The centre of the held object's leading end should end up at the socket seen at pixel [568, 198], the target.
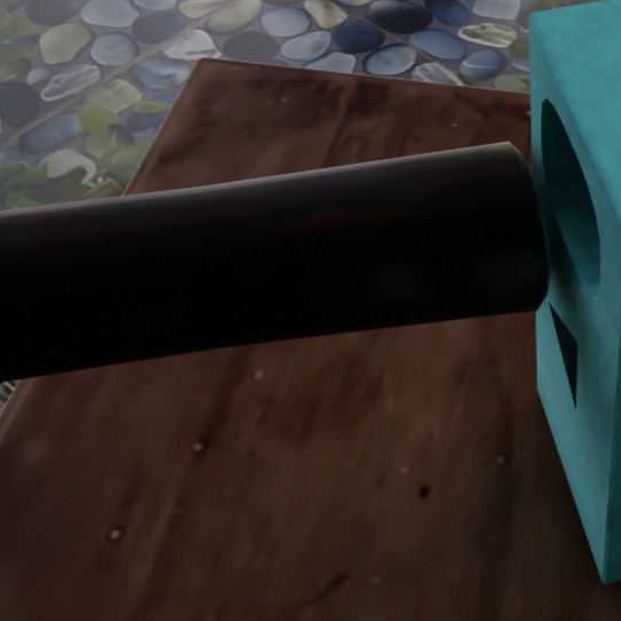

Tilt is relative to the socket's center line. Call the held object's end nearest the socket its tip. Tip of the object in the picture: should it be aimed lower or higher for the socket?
higher
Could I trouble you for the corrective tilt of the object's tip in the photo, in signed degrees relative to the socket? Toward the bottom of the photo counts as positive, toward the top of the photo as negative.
-4.3°
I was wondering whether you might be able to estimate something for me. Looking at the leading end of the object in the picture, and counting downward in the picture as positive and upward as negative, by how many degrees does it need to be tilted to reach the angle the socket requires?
-4.3°
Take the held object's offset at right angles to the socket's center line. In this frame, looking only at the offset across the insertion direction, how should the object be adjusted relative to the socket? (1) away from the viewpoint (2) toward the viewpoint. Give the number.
2
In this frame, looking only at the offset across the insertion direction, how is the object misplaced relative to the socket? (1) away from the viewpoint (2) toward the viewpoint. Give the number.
1
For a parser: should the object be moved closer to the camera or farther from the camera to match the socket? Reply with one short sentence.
It should be moved closer to the camera.
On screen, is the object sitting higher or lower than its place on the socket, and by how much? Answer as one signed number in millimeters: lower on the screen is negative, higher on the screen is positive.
-2.9 mm
